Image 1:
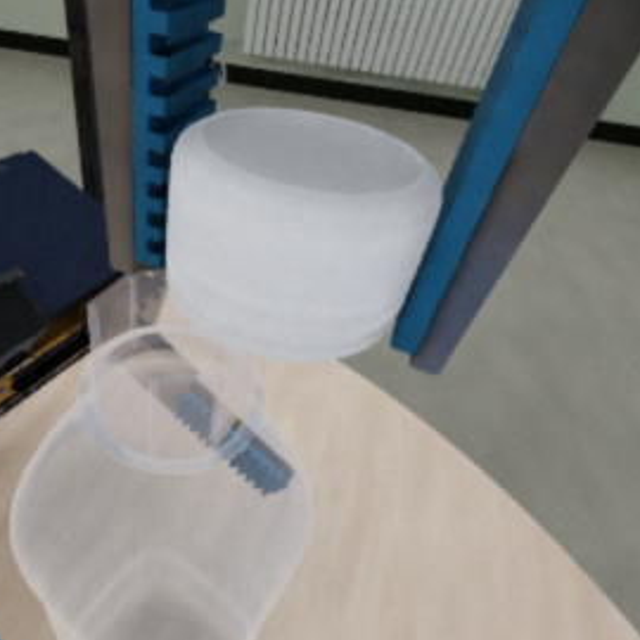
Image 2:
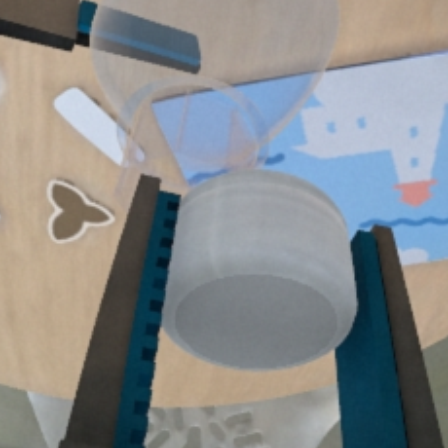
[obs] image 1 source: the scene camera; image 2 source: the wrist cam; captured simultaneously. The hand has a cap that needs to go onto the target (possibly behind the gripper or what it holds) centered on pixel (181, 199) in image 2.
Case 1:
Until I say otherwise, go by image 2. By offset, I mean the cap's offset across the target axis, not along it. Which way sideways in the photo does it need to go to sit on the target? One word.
left
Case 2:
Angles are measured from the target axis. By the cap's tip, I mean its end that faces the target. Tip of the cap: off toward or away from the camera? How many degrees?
Away, 5°
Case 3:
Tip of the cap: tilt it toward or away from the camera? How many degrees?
Toward, 5°
